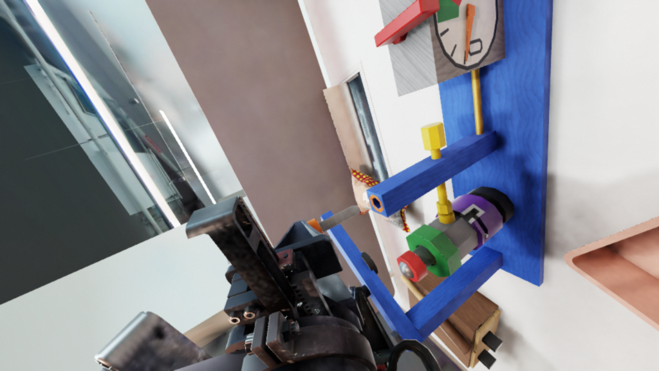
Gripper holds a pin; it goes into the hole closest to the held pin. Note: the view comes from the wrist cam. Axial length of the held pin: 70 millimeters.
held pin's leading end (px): (358, 208)
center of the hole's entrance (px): (376, 203)
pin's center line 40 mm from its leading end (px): (323, 226)
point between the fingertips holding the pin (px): (304, 229)
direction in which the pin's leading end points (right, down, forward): [0.88, -0.40, 0.27]
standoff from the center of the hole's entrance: 21.1 mm
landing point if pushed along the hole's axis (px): (374, 199)
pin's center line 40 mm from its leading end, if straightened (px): (324, 227)
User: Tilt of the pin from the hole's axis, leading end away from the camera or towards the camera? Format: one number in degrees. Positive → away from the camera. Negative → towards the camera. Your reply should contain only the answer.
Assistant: -2.0
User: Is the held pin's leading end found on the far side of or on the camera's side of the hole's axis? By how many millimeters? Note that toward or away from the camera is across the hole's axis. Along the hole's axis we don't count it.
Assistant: Can't tell exactly from this view: probably between 9.0 mm to the camera's side and 1.0 mm to the far side. I'd look again from closer, or from another side.
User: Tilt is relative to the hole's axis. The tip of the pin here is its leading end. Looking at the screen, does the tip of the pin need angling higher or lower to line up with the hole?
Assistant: Higher
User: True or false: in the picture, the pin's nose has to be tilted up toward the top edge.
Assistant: True
